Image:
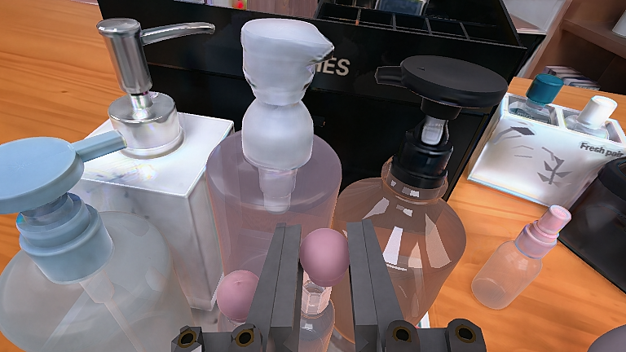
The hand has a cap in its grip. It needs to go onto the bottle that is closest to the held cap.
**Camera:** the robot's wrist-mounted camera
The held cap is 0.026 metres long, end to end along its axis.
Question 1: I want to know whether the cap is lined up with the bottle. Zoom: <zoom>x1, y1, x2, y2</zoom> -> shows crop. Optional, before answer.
<zoom>290, 210, 390, 310</zoom>
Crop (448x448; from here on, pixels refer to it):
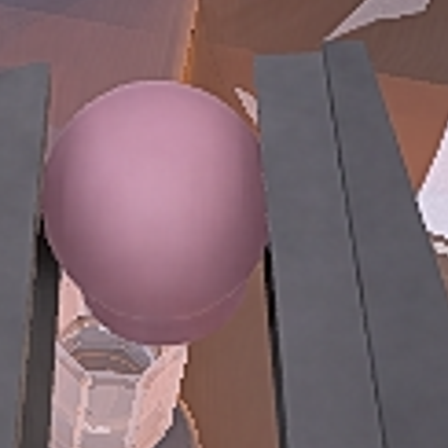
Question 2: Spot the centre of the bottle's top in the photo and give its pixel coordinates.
(115, 314)
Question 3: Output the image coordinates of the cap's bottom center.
(163, 275)
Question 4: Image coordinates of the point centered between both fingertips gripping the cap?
(156, 140)
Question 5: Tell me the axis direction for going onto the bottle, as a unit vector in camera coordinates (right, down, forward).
[-0.09, 0.75, 0.66]
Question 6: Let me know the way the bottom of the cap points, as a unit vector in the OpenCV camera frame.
[0.07, 0.81, 0.58]
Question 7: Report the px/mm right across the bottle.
8.5
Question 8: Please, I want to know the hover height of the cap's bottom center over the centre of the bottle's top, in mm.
8.6
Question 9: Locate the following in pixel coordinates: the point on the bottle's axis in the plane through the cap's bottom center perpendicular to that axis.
(122, 273)
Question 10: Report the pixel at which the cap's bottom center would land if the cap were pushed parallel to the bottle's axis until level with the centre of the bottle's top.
(155, 315)
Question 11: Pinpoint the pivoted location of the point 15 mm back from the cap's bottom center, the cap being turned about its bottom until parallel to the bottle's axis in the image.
(179, 197)
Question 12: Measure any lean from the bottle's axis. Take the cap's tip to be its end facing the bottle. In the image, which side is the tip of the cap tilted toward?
Right
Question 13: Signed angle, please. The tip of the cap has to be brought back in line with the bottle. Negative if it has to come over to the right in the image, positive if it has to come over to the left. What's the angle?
10°
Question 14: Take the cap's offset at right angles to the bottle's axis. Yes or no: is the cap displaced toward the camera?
No
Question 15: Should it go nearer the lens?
Yes
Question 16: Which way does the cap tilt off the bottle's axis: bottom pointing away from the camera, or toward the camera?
toward
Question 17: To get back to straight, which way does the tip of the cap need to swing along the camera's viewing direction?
Away from the camera
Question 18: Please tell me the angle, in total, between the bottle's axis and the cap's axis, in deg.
11
